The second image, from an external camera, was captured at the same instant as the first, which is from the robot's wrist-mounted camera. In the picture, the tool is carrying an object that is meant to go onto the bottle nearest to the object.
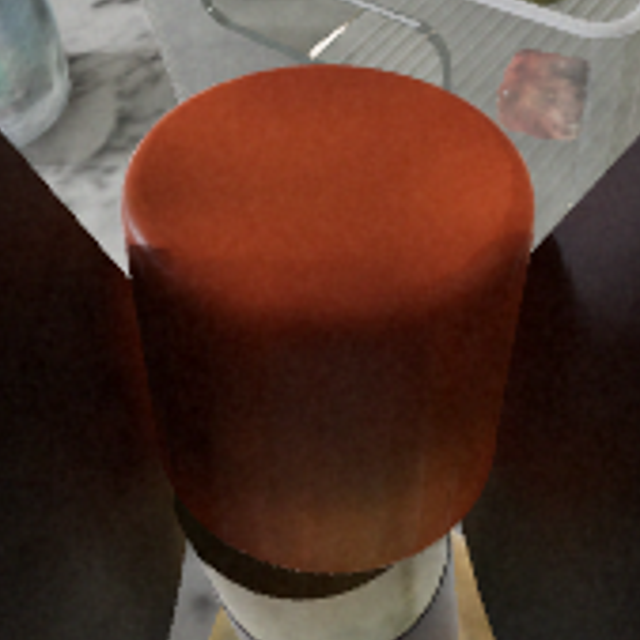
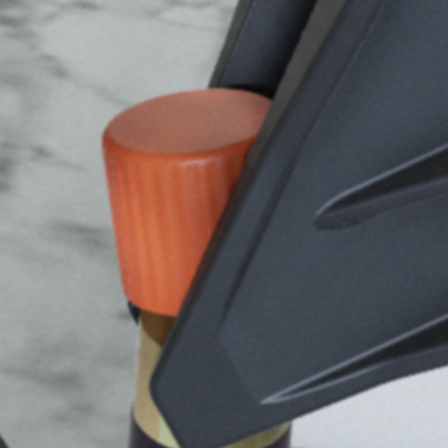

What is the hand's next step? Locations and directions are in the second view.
Swing the object's top 11.0° to the right and 6.1° toward the viewer, pivoting on its leading end. Shift the object 1.0 mm to the right and 2.1 mm toward the viewer. Then guide it straight on.
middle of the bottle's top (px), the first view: (301, 449)
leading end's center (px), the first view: (322, 407)
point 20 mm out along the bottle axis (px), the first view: (254, 299)
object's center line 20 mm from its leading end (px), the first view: (324, 188)
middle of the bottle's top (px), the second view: (219, 318)
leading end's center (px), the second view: (214, 276)
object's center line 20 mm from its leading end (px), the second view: (193, 134)
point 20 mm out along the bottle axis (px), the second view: (228, 184)
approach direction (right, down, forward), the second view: [-0.12, 0.86, 0.50]
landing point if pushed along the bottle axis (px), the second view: (212, 309)
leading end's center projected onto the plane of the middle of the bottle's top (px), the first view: (330, 439)
